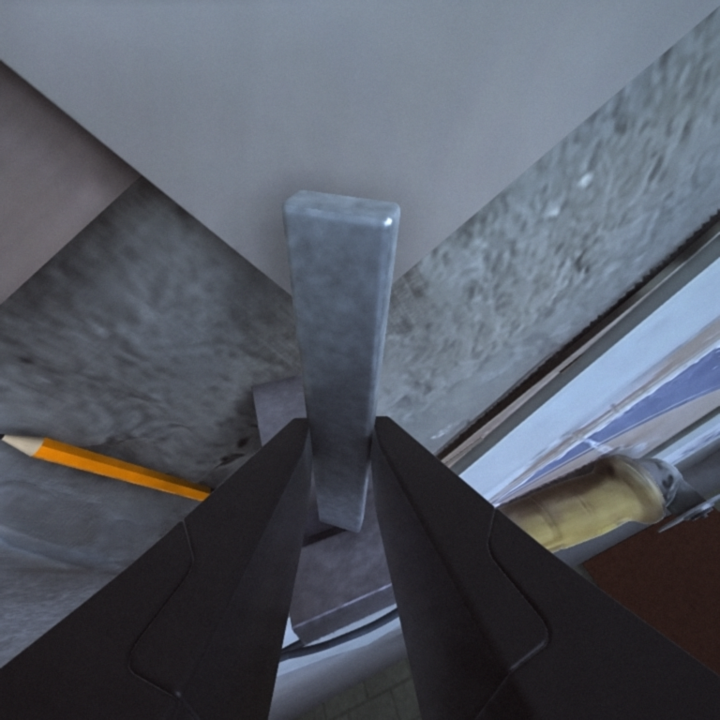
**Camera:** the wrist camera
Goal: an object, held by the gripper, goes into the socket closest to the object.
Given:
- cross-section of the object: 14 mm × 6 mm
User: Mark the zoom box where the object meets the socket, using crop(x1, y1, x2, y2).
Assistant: crop(280, 430, 450, 600)
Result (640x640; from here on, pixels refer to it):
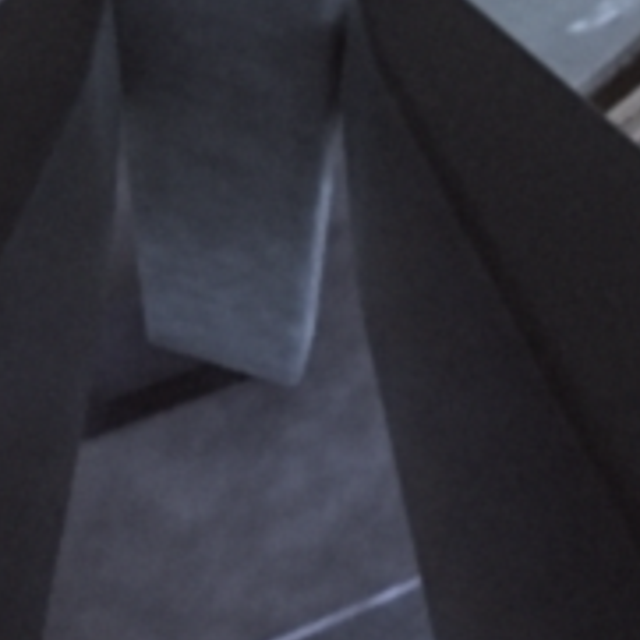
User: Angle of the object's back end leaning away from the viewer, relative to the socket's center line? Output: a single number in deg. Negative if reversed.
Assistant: -1
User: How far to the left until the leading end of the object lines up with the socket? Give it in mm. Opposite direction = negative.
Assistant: 6.2
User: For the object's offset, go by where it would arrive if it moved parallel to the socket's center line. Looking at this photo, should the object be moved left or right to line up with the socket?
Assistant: It should be moved left.
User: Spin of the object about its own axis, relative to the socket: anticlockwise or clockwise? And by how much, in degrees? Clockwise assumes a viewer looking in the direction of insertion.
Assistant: 36° clockwise
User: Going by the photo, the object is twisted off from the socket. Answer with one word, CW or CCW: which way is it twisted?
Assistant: CW
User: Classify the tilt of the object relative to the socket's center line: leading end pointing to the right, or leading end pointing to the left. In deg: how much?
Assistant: 1° left
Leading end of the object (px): (231, 333)
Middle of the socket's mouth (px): (161, 346)
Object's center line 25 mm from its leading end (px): (230, 204)
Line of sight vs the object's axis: 20°
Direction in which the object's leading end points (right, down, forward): [-0.04, 0.72, 0.69]
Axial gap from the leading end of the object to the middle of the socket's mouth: 2.2 mm
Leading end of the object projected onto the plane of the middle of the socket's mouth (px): (231, 343)
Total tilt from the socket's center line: 2°
